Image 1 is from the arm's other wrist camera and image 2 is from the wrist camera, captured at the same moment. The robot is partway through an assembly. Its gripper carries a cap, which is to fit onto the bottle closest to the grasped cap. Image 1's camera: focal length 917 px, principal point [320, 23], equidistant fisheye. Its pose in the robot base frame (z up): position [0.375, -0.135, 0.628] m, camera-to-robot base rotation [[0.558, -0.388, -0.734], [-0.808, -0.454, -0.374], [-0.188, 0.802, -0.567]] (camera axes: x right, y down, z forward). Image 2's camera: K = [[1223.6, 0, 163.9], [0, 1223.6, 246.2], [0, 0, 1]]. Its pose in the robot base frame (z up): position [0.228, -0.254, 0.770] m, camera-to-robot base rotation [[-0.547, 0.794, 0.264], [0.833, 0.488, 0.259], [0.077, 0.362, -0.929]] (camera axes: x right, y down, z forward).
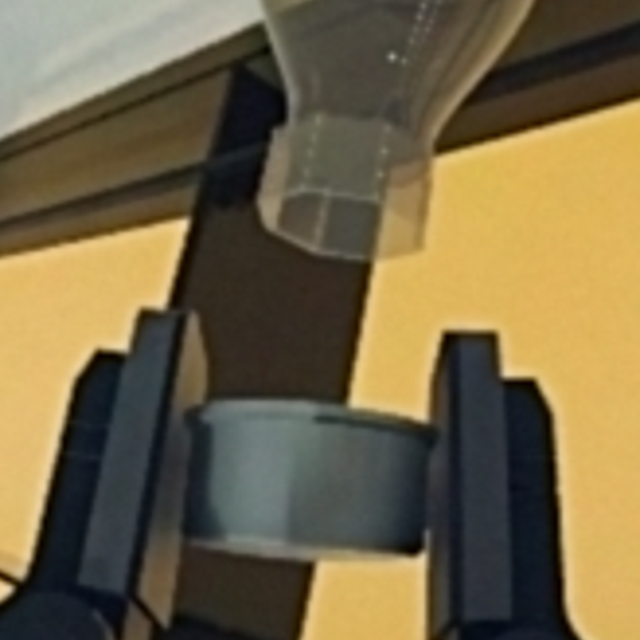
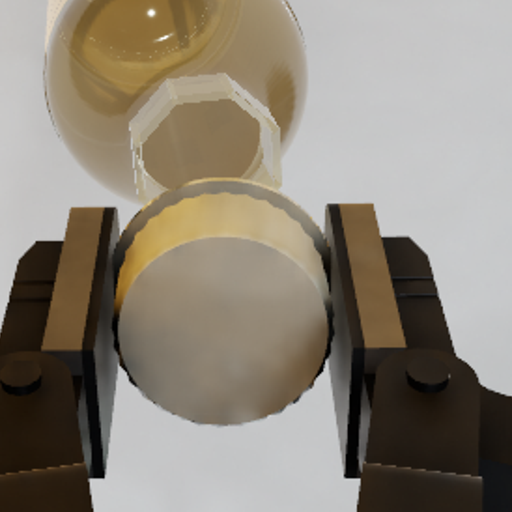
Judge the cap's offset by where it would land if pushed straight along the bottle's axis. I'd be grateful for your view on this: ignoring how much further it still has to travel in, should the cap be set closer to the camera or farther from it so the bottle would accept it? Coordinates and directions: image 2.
closer
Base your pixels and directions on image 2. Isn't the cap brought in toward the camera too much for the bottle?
No
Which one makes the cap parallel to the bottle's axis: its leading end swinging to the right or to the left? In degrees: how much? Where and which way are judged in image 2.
7° left
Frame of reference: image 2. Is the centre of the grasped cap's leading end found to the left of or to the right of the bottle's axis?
left
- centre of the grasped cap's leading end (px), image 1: [311, 430]
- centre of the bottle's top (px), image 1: [342, 227]
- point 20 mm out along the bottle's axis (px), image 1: [316, 355]
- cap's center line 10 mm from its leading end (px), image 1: [305, 506]
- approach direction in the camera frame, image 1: [0.19, -0.80, 0.57]
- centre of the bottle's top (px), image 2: [208, 164]
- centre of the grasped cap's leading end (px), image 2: [222, 284]
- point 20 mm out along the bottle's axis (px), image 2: [222, 203]
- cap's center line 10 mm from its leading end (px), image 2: [222, 314]
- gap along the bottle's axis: 32.1 mm
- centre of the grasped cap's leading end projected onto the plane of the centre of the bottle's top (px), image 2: [199, 210]
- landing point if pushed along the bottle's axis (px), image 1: [355, 206]
